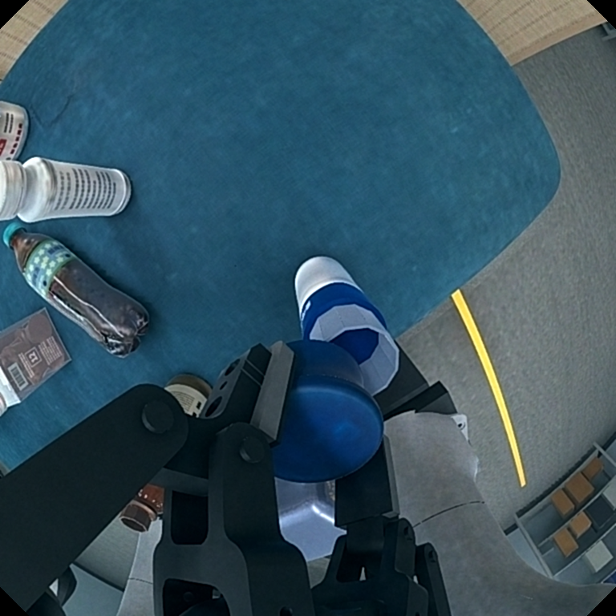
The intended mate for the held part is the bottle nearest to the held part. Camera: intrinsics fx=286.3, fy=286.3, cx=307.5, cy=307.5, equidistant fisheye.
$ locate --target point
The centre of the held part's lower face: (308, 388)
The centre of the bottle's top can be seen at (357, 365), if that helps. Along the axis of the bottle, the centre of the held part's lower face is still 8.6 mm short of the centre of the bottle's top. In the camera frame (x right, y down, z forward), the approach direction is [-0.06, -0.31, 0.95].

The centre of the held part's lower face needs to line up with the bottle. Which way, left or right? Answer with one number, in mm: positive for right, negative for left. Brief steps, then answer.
Leading end at (308, 388), bottle at (357, 365)
Gap along the axis ≈ 8.6 mm
Pushed straight on, it lands at (306, 377)
Its miss has a component of 52.3 px left
Scale that way ≈ 2.26 px/mm
Offset = 52.3 / 2.26 = 23.1 mm
Answer: 23.1
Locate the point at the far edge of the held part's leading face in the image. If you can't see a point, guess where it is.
(320, 427)
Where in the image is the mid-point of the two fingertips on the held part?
(319, 414)
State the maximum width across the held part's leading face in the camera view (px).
111 px
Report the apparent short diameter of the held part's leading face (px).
90 px
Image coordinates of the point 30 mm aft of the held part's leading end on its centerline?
(312, 439)
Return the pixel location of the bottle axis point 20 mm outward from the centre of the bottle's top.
(368, 391)
